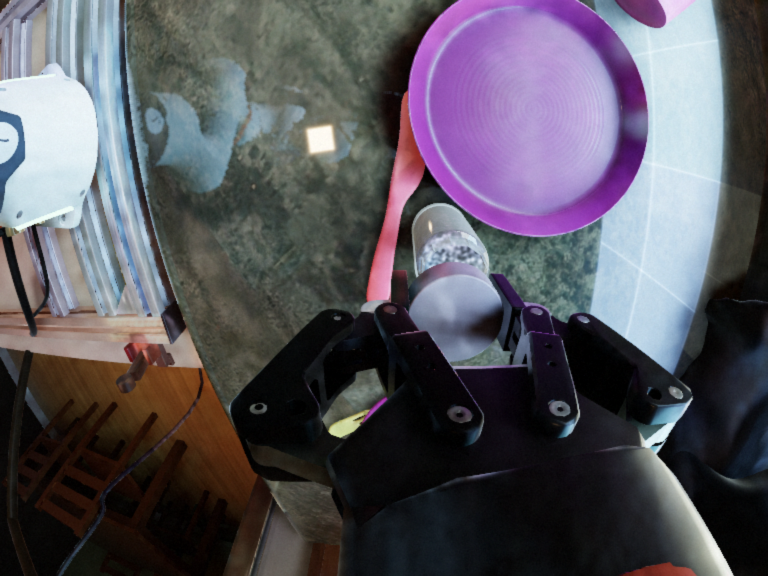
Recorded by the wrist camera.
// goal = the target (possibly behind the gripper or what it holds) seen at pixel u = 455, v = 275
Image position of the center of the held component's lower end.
(450, 305)
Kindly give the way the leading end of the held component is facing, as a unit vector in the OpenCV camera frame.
[0.02, -0.41, 0.91]
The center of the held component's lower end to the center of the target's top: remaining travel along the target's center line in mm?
26 mm
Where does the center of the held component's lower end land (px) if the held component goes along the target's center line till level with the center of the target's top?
(444, 282)
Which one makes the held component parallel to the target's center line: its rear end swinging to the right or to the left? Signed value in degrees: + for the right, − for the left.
-2
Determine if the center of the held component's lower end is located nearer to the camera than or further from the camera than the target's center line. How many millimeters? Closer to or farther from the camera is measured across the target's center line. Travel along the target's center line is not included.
Further, 2 mm
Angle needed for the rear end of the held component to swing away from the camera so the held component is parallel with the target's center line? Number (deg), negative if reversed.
0
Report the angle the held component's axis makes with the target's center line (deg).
2 degrees
